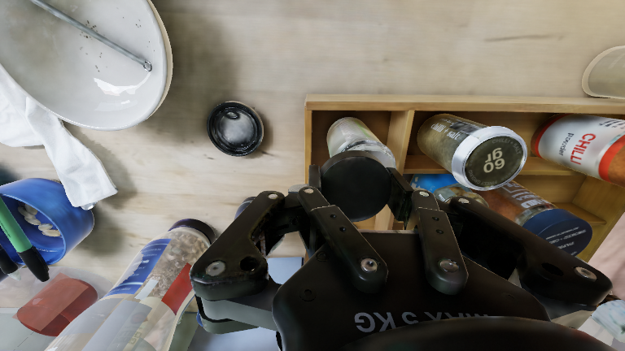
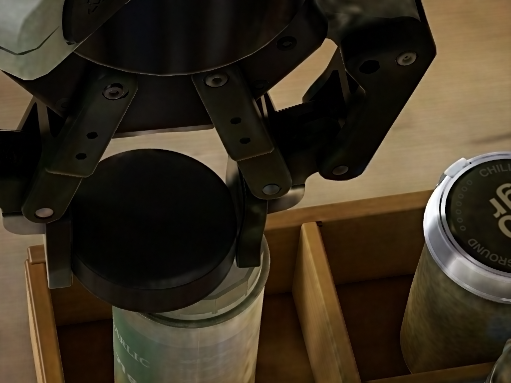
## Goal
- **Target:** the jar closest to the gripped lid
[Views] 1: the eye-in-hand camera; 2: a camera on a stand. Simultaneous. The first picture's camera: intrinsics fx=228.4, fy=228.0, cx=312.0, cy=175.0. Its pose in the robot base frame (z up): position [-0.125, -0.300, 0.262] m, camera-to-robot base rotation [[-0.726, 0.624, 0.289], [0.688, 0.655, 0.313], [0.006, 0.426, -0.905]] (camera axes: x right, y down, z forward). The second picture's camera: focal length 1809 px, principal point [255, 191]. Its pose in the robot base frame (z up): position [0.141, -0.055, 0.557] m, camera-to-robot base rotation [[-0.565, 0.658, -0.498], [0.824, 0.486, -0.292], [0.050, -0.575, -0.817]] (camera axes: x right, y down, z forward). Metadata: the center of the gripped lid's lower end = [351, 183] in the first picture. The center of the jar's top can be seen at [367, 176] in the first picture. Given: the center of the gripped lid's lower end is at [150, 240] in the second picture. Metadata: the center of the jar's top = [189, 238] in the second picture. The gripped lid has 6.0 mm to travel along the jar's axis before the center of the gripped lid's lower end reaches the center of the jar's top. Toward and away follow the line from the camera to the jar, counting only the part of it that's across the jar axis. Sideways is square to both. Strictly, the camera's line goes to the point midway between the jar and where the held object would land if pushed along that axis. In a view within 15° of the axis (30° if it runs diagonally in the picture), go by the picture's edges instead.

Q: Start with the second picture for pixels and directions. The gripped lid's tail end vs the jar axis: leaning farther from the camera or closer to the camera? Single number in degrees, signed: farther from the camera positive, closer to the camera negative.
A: 1
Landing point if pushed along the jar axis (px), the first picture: [350, 179]
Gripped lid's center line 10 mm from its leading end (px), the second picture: [151, 220]

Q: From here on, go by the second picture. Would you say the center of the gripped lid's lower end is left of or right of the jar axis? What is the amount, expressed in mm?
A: Left, 11.4 mm

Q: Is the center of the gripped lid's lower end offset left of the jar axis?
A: Yes
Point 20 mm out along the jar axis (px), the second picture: [191, 200]
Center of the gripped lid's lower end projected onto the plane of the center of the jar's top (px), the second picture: [150, 251]
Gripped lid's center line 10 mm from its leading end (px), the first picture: [354, 190]

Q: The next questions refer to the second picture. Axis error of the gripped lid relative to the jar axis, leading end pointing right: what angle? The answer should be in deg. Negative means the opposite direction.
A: -1
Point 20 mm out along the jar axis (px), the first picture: [374, 190]
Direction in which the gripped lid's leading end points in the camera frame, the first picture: [-0.03, -0.41, 0.91]

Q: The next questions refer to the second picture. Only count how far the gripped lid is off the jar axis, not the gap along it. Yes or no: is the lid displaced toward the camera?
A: Yes

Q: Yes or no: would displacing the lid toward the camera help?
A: No
